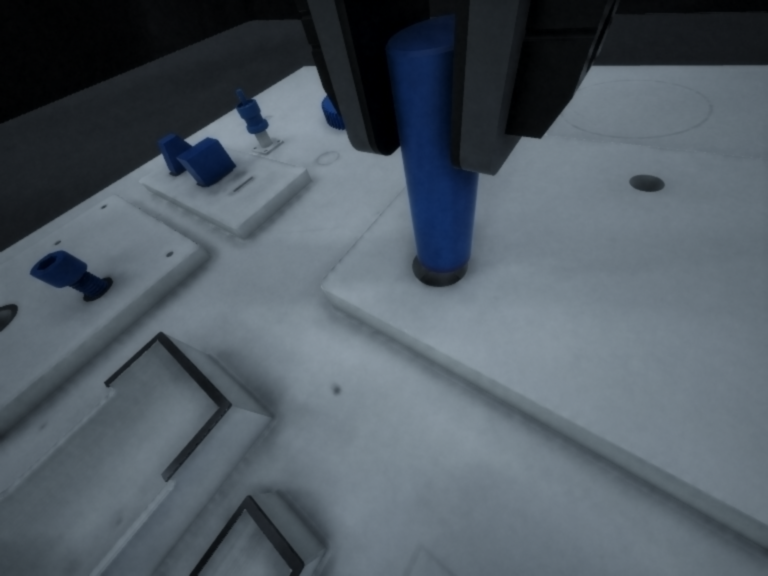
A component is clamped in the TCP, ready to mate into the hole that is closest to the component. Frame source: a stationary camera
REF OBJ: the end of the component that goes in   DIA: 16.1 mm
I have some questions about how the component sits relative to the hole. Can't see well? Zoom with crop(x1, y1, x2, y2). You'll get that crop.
crop(260, 0, 610, 350)
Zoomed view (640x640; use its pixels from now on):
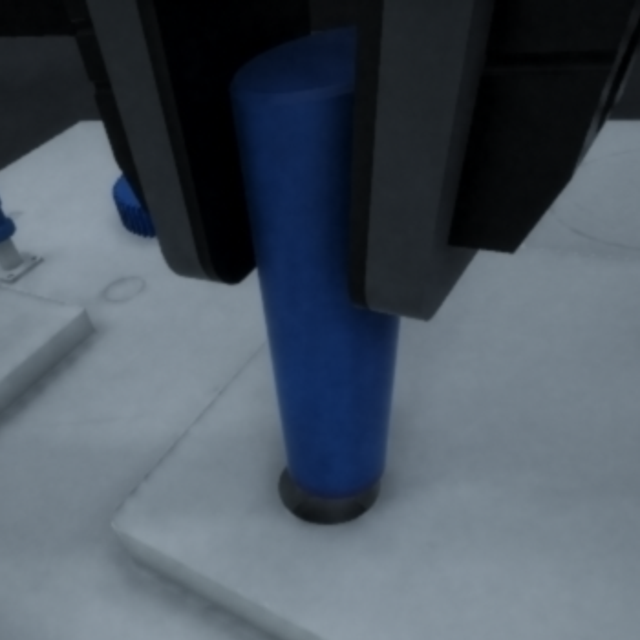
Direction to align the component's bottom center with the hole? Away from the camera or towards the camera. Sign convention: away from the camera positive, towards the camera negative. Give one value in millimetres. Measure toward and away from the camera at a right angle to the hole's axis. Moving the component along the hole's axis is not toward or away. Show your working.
Bottom at (335, 462), hole at (328, 483)
Gap along the axis ≈ 3.0 mm
Pushed straight in, it lands at (335, 474)
Its miss has a component of 8.7 px away from the camera
Scale that way ≈ 4.51 px/mm
Offset = 8.7 / 4.51 = 1.9 mm
=> -1.9
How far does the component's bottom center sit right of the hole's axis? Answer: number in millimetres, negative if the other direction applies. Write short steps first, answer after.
Bottom at (335, 462), hole at (328, 483)
Gap along the axis ≈ 3.0 mm
Pushed straight in, it lands at (335, 474)
Its miss has a component of 7.5 px right
Scale that way ≈ 5.97 px/mm
Offset = 7.5 / 5.97 = 1.3 mm
=> 1.3
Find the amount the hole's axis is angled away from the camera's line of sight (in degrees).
39
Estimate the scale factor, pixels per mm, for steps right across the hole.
6.0
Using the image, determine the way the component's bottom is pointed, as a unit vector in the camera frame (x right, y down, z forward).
[0.19, 0.55, 0.81]
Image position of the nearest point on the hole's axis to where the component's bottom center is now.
(328, 471)
